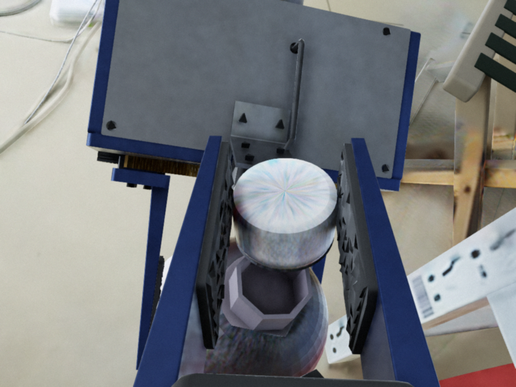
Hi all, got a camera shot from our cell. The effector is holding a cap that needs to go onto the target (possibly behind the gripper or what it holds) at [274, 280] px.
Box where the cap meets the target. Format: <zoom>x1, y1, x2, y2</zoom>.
<zoom>140, 110, 410, 380</zoom>
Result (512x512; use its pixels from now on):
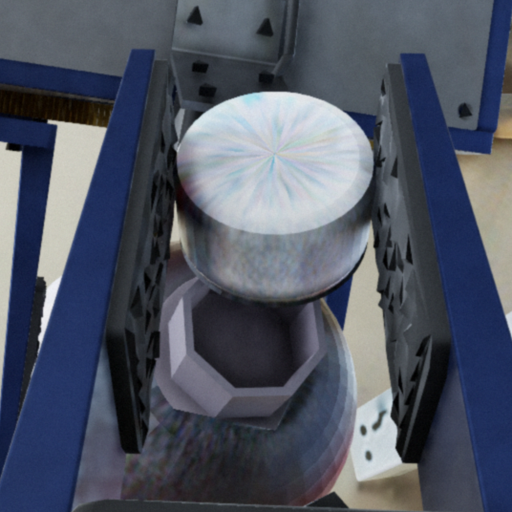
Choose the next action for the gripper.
Swing the cap's back end 15.0° to the right and 13.5° toward the bottom of the picture, pivoting on its leading end. Shift the cap 13.5 mm toward the bottom of the picture. Then push it straight on.
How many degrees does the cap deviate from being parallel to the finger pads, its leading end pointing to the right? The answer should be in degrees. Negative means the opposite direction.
+1.4
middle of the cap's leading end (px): (273, 228)
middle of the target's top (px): (255, 323)
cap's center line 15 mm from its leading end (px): (273, 168)
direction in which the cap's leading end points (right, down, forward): [0.04, 0.69, 0.73]
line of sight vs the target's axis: 24.3°
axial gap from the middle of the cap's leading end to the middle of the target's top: 9.8 mm
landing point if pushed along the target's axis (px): (258, 251)
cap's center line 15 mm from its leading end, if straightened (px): (299, 188)
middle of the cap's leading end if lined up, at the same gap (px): (270, 303)
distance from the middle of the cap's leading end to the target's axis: 13.5 mm
